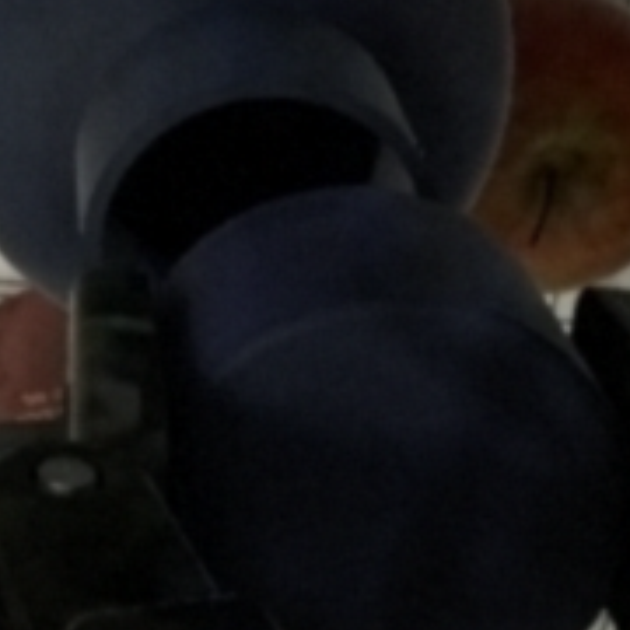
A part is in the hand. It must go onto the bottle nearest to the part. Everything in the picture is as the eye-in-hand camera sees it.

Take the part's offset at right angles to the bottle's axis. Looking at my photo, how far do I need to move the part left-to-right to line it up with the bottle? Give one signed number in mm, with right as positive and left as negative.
-3.8 mm
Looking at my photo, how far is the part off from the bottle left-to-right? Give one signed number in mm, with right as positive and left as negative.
+3.8 mm
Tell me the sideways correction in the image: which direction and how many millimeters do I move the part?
Left, 3.8 mm
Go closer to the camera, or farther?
Closer.
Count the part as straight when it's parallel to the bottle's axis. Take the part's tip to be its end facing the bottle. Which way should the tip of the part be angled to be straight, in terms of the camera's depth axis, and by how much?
Toward the camera, 6°
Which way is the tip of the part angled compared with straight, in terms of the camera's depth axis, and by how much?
Away from the camera, 6°
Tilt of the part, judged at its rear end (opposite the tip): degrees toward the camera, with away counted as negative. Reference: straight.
6°
